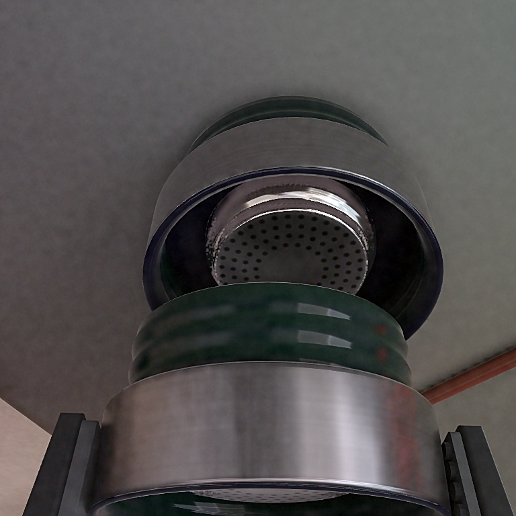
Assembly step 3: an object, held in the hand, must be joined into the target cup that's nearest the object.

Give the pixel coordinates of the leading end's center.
[269, 346]
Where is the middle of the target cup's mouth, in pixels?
[291, 291]
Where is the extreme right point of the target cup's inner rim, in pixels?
[435, 288]
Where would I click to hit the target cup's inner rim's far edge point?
[291, 376]
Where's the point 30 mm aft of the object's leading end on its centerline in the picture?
[269, 485]
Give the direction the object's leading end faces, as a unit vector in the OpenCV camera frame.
[0.01, -0.84, 0.54]
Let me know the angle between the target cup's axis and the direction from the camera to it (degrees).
46 deg
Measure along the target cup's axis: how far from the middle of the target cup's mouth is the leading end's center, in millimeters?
9.5 mm
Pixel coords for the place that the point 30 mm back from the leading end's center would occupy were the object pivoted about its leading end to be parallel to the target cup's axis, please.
[269, 471]
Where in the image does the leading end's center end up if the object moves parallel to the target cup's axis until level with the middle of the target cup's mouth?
[269, 315]
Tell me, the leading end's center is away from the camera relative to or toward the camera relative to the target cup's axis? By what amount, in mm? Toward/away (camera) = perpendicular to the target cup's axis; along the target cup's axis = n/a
Away, 7.9 mm
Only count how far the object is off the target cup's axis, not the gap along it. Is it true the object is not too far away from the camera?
No
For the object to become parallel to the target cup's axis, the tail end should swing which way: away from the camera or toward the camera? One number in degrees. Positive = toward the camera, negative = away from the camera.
15
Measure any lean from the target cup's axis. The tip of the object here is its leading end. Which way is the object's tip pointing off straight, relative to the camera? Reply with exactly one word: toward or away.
toward
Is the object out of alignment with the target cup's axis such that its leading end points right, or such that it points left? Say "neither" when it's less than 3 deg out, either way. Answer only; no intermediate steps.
neither
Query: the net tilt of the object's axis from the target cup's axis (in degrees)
15 deg
